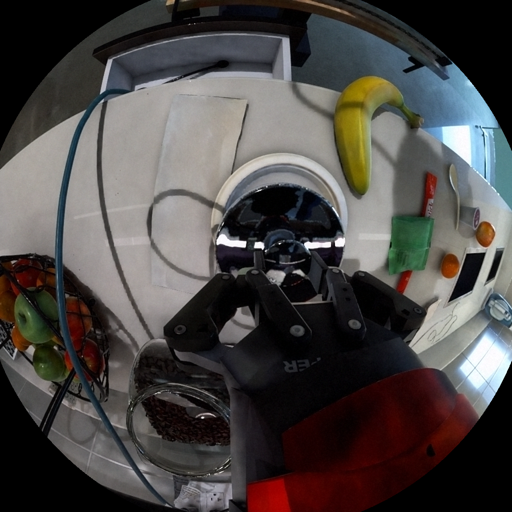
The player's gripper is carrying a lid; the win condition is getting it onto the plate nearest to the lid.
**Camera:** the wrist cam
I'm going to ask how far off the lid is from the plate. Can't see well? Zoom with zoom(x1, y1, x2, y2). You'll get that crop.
zoom(150, 90, 420, 360)
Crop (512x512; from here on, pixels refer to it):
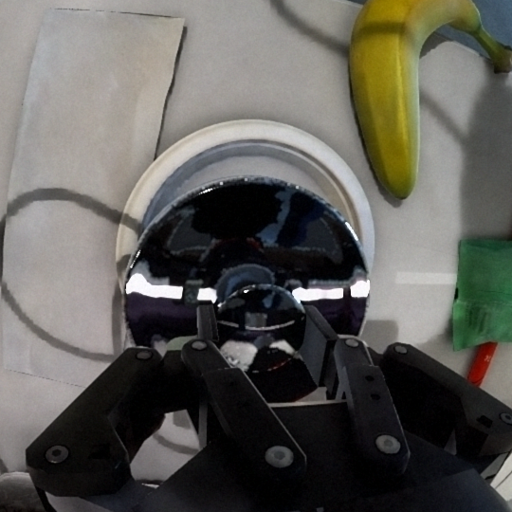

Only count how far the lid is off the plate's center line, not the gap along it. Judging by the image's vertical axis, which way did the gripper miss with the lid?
Down

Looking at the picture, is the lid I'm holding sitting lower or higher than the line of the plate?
lower

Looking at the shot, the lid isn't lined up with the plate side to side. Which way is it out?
Left

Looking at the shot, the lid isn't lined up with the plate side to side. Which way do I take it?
Right

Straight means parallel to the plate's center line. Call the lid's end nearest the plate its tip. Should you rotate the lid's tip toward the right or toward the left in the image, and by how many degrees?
Toward the left, 4.9°

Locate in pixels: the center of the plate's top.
(258, 259)

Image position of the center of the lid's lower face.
(247, 297)

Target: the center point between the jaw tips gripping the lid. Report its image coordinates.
(255, 323)

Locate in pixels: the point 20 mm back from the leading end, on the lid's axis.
(252, 311)

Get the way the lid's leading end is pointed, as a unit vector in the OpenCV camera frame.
[-0.02, -0.39, 0.92]

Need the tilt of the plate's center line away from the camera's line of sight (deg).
20.3

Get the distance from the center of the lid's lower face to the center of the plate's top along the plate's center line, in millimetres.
6

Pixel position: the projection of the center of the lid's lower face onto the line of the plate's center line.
(261, 262)

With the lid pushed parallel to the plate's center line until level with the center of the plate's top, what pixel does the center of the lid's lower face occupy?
(244, 294)

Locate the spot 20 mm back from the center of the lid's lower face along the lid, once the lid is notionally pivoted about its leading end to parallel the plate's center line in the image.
(256, 311)

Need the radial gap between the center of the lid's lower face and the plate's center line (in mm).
21
